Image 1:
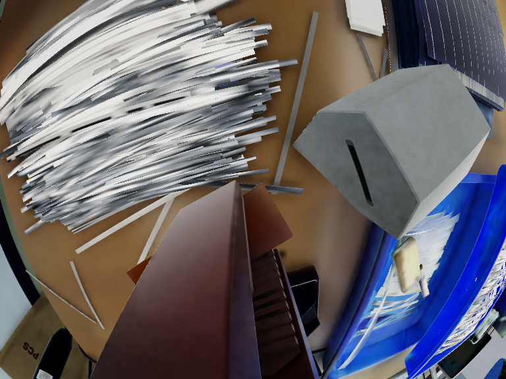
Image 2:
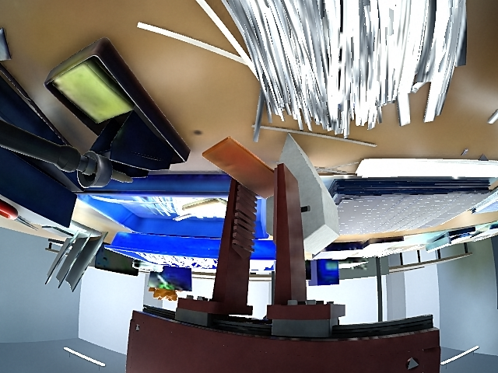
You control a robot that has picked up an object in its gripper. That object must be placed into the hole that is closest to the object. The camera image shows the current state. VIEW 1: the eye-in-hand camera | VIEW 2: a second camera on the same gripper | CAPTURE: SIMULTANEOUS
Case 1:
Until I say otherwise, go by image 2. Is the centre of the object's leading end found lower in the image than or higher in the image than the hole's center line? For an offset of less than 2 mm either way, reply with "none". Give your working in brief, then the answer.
Leading end at [278, 191], hole at [293, 211]
Gap along the axis ≈ 32.2 mm
Pushed straight in, it lands at [297, 205]
Its miss has a component of 4.5 px up in the image
Scale that way ≈ 1.19 px/mm
Offset = 4.5 / 1.19 = 3.8 mm
Answer: higher
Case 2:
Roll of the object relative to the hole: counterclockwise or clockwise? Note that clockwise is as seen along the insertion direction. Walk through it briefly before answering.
Across its leading end, its midline runs from [264, 198] to [293, 185]
Matched to the hole, that would run from [264, 195] to [294, 188]
So it's rolled about 10° counterclockwise
Answer: counterclockwise
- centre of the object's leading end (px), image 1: [278, 209]
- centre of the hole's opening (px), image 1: [360, 174]
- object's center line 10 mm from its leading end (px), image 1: [254, 224]
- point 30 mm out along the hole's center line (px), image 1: [292, 219]
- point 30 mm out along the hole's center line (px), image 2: [275, 199]
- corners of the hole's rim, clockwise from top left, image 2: [279, 211], [307, 206], [307, 211], [279, 216]
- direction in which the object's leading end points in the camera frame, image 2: [0.56, 0.35, 0.75]
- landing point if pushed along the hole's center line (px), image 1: [352, 163]
